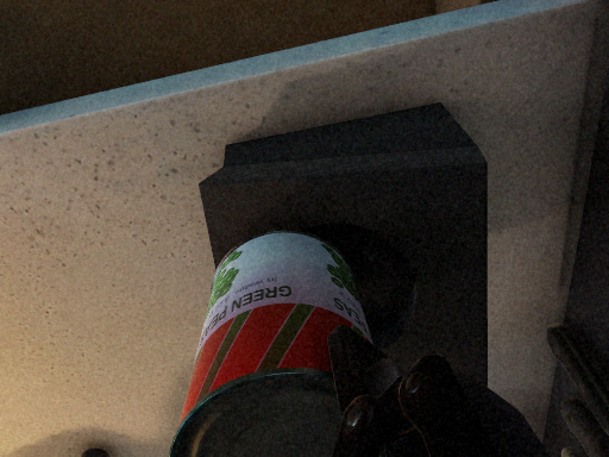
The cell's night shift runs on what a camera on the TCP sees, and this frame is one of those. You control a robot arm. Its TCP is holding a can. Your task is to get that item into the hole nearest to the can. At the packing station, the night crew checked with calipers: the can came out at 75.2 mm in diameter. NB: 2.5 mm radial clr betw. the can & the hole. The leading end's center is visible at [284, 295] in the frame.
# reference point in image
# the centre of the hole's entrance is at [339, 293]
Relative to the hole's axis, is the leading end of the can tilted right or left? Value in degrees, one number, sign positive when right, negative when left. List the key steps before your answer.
Leading end at [284, 295]
50 mm back along its center line: [286, 353]
If it were straight, that would be at [256, 351]
The difference has a component of 28.1 px right
At about 2.34 px/mm, that's 28.1 / 2.34 = 12.0 mm
Its tail end leans asin(12.0 / 50) = 14° that way, so its leading end points left
=> -14
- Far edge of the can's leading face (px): [264, 354]
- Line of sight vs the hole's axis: 29°
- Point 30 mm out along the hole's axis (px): [331, 323]
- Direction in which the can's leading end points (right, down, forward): [-0.05, -0.37, 0.93]
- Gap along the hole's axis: 12.9 mm
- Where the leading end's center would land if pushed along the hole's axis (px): [289, 284]
